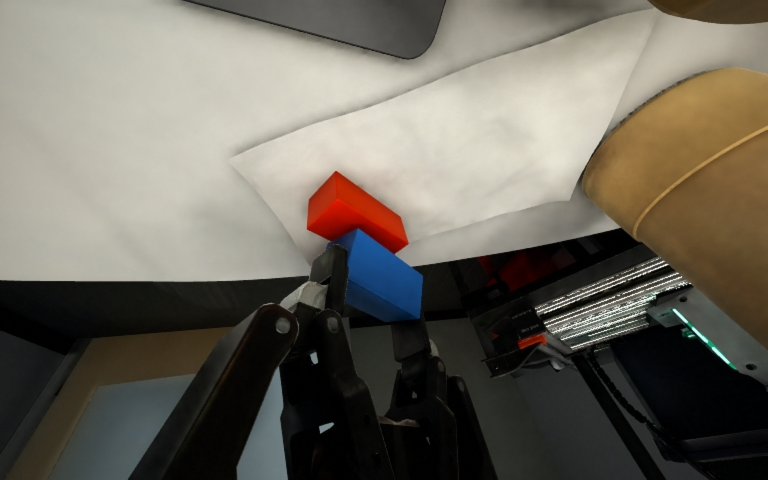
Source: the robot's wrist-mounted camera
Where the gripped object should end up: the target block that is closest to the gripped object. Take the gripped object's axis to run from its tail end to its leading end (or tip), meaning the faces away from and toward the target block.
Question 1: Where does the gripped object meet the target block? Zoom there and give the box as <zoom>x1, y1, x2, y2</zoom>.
<zoom>240, 150, 440, 350</zoom>
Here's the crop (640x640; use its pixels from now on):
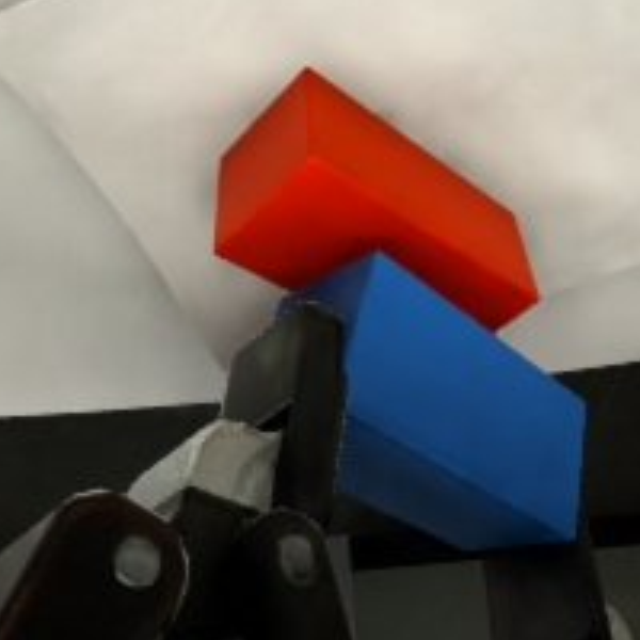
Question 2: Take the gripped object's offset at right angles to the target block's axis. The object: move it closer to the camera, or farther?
Closer
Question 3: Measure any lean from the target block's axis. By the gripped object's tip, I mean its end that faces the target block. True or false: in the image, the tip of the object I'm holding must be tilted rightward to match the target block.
False
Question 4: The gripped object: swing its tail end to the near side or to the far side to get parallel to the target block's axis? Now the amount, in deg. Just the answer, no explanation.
5° to the near side
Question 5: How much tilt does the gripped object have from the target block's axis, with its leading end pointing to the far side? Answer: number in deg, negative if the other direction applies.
-5
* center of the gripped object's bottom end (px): [440, 351]
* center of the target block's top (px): [390, 281]
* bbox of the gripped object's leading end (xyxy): [279, 246, 587, 425]
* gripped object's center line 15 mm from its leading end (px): [426, 420]
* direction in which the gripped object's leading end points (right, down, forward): [0.16, -0.81, 0.57]
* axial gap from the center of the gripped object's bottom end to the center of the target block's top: 8 mm
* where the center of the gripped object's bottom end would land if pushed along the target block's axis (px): [435, 319]
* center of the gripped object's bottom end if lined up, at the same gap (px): [395, 313]
